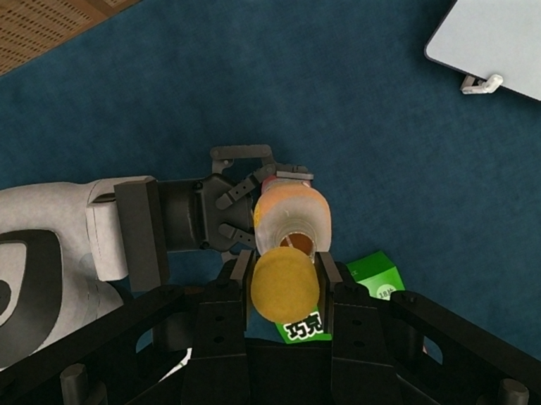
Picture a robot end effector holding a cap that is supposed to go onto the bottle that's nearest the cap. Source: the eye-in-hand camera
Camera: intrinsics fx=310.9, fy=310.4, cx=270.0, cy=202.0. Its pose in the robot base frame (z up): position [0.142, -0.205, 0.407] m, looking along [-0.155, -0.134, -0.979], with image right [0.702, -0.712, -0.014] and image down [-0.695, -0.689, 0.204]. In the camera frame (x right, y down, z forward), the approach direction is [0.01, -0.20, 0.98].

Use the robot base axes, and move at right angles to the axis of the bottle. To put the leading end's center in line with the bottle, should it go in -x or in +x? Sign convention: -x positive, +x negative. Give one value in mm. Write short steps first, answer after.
Move right ≈ 8.6 mm, along [0.79, -0.61, 0.00]
Move away from the camera ≈ 4.9 mm, along [-0.61, -0.79, 0.00]
x: 8.6 × 0.79 + 4.9 × -0.61 = 3.8 mm
=> -3.8
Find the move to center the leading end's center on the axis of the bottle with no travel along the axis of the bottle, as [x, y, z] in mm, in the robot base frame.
[3.9, -9.1, 0.0]
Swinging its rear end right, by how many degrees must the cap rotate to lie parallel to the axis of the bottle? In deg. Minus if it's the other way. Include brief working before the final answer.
Leading end at (284, 276)
10 mm back along its center line: (284, 284)
If it were straight, that would be at (285, 285)
The difference has a component of 0.4 px left
At about 2.17 px/mm, that's 0.4 / 2.17 = 0.2 mm
Its rear end leans asin(0.2 / 10) = 1° that way, so its leading end points right
=> 1
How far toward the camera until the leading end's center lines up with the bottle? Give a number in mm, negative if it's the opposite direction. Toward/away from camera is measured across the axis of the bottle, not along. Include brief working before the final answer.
Leading end at (284, 276), bottle at (296, 250)
Gap along the axis ≈ 45.6 mm
Pushed straight on, it lands at (282, 244)
Its miss has a component of 7.3 px toward the camera
Scale that way ≈ 1.49 px/mm
Offset = 7.3 / 1.49 = 4.9 mm
=> -4.9
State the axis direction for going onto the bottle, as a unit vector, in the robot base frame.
[0.00, 0.00, -1.00]
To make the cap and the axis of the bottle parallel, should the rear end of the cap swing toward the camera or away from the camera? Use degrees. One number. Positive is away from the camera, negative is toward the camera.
2
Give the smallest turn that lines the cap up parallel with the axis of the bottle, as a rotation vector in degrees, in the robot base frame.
[2, 0, 0]
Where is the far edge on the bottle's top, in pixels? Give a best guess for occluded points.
(299, 269)
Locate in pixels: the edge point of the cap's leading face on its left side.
(253, 279)
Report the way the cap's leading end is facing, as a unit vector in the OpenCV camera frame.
[0.04, -0.18, 0.98]
